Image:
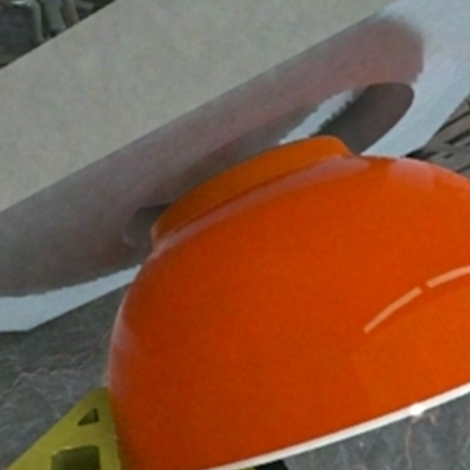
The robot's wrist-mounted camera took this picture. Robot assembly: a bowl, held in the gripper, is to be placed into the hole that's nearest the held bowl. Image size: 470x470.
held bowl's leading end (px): (242, 192)
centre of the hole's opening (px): (260, 181)
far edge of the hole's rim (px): (269, 208)
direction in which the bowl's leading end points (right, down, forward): [-0.37, -0.92, 0.09]
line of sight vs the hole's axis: 76 deg
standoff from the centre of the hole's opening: 3.0 mm
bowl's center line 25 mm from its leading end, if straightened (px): (279, 276)
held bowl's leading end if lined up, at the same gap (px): (264, 190)
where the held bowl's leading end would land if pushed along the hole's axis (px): (237, 181)
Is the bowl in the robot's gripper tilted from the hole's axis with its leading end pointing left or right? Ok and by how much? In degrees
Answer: 1 deg right
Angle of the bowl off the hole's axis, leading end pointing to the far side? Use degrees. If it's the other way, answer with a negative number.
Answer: +1
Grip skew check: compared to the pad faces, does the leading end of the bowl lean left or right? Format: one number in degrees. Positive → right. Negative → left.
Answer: -12
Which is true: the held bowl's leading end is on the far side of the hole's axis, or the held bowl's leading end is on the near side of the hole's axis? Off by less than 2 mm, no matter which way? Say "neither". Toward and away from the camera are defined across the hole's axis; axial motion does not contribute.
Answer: near side
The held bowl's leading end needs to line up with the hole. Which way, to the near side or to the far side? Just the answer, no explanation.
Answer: far side
